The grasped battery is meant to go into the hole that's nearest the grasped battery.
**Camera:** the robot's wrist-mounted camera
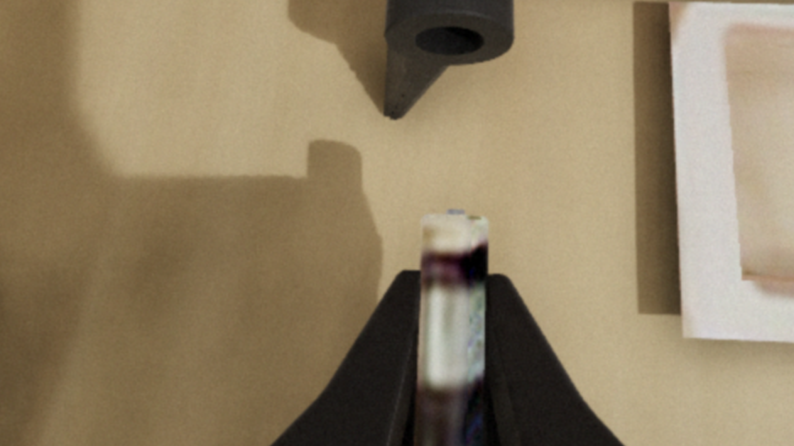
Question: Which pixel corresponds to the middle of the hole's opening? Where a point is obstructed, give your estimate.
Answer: (449, 41)

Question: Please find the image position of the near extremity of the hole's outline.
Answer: (449, 26)

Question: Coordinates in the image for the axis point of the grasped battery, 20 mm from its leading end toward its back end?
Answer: (451, 350)

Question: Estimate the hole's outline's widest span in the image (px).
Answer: 70

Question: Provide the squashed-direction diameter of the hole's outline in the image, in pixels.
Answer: 28

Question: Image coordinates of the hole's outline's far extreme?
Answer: (449, 55)

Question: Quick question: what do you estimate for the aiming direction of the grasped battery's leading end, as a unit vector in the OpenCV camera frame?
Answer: [0.04, -0.96, 0.29]

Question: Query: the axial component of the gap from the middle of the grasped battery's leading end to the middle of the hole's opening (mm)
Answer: 28

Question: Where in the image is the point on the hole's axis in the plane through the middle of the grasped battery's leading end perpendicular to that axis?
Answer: (445, 209)

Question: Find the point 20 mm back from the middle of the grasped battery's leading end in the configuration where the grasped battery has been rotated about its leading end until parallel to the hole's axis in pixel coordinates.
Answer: (453, 351)

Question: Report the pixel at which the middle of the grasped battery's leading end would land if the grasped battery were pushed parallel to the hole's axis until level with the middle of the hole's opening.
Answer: (458, 40)

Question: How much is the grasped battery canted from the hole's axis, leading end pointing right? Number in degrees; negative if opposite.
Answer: 1

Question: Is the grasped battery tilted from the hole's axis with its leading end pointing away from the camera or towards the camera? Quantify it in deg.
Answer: 8 deg towards

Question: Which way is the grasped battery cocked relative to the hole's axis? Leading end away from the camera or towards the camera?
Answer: Towards
